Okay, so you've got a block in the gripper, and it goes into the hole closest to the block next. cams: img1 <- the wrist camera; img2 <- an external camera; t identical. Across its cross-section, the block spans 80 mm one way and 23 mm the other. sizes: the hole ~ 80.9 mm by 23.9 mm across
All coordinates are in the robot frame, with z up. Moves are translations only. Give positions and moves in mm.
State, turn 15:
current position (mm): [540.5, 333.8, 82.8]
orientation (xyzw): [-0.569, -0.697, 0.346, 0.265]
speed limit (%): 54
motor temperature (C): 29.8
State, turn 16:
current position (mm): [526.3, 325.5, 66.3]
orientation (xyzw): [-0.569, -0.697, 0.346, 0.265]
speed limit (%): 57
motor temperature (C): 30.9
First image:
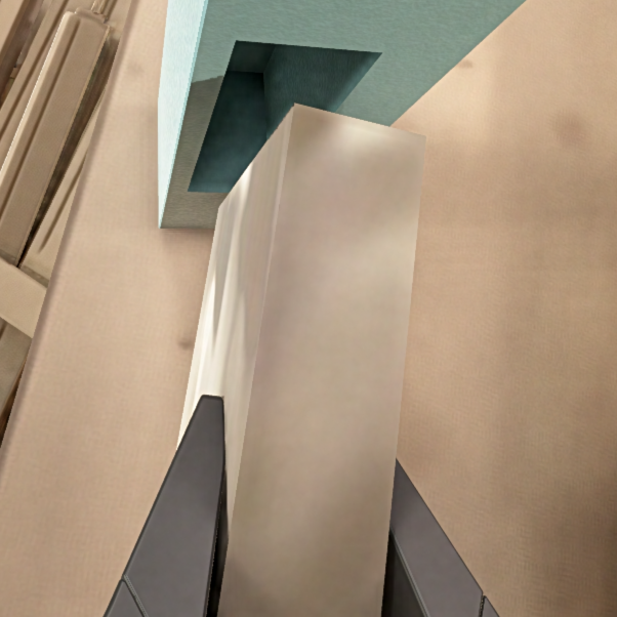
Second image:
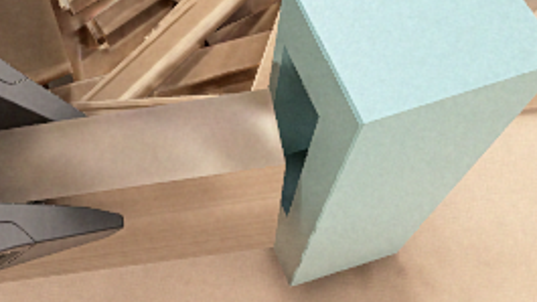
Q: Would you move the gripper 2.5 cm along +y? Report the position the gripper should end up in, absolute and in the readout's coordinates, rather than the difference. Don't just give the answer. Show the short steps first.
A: Now at [526.3, 325.5, 66.3]
Move by [0.0, 25.0, 0.0]
x: 526.3 + 0.0 = 526.3
y: 325.5 + 25.0 = 350.5
z: 66.3 + 0.0 = 66.3
Answer: [526.3, 350.5, 66.3]
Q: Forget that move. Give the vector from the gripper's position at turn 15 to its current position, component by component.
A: [-14.2, -8.3, -16.5]
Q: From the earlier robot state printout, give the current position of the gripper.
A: [526.3, 325.5, 66.3]
